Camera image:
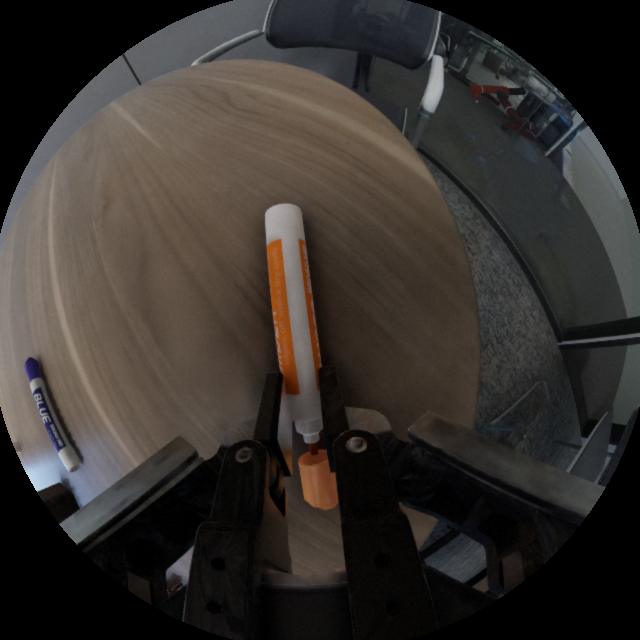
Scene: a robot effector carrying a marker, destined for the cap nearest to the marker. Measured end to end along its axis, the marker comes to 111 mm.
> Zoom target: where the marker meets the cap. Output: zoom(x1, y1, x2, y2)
zoom(270, 370, 370, 470)
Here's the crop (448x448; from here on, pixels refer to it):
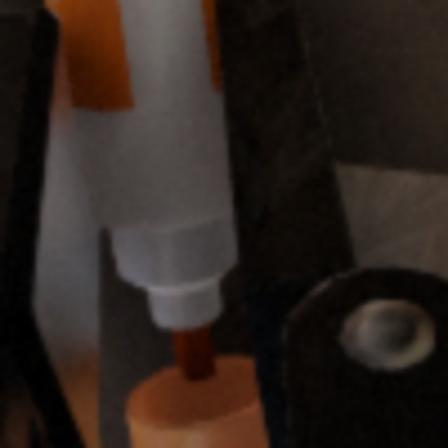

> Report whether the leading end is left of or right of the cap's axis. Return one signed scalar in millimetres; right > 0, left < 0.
-0.2

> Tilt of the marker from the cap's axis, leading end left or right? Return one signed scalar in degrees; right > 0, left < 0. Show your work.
Leading end at (197,373)
30 mm back along its center line: (153,97)
If it were straight, that would be at (133,97)
The difference has a component of 19.3 px right
At about 10.52 px/mm, that's 19.3 / 10.52 = 1.8 mm
Its tail end leans asin(1.8 / 30) = 3° that way, so its leading end points left
Answer: -3

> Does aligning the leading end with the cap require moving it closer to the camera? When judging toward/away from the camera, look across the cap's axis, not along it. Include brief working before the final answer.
Leading end at (197,373), cap at (203,390)
Gap along the axis ≈ 0.7 mm
Pushed straight in, it lands at (198,378)
Its miss has a component of 12.9 px farther from the camera
Scale that way ≈ 4.21 px/mm
Offset = 12.9 / 4.21 = 3.1 mm
Answer: yes

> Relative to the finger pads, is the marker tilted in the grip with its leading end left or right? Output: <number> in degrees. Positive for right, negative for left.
0
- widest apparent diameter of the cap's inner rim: 131 px
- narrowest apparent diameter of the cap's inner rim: 55 px
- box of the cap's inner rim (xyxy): [139, 361, 268, 422]
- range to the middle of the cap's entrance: 10.6 cm
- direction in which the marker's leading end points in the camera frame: [0.13, 0.99, -0.07]
